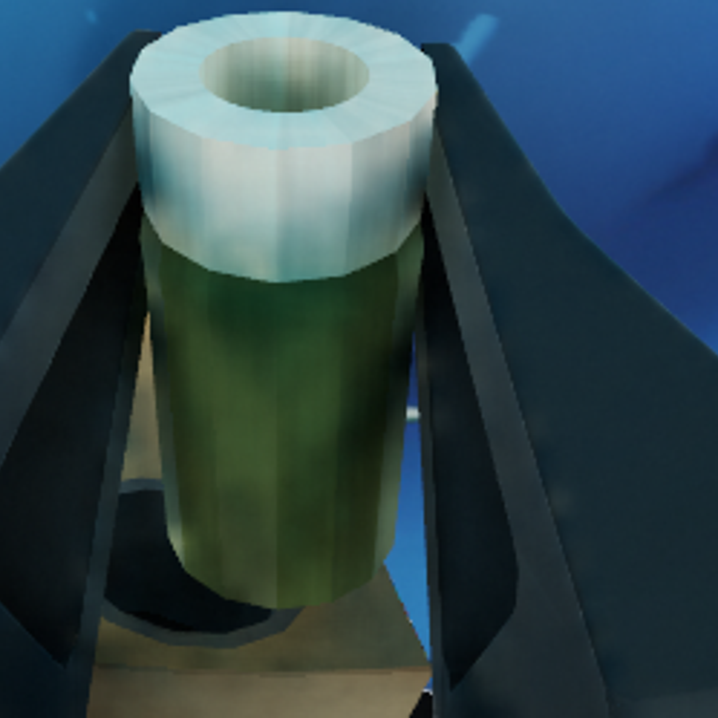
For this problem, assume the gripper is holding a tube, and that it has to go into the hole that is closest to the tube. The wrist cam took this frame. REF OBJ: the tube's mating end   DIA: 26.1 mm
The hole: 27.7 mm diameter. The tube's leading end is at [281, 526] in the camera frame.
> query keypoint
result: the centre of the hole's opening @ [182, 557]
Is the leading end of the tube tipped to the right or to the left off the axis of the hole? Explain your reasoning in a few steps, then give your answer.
Leading end at [281, 526]
50 mm back along its center line: [281, 201]
If it were straight, that would be at [401, 174]
The difference has a component of 107.5 px to the left
At about 10.36 px/mm, that's 107.5 / 10.36 = 10.4 mm
Its tail end leans asin(10.4 / 50) = 12° that way, so its leading end points to the right
Answer: right

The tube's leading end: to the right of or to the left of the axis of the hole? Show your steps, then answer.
Leading end at [281, 526], hole at [182, 557]
Gap along the axis ≈ 12.6 mm
Pushed straight in, it lands at [256, 592]
Its miss has a component of 81.7 px to the right
Scale that way ≈ 8.31 px/mm
Offset = 81.7 / 8.31 = 9.8 mm
Answer: right

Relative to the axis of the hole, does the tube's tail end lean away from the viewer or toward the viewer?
toward

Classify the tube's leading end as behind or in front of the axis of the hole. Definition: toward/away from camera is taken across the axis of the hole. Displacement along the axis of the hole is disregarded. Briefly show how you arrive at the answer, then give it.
Leading end at [281, 526], hole at [182, 557]
Gap along the axis ≈ 12.6 mm
Pushed straight in, it lands at [256, 592]
Its miss has a component of 12.1 px toward the viewer
Scale that way ≈ 5.07 px/mm
Offset = 12.1 / 5.07 = 2.4 mm
Answer: in front

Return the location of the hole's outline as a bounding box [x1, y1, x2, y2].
[69, 489, 290, 632]

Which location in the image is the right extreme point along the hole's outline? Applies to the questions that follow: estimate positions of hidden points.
[292, 589]
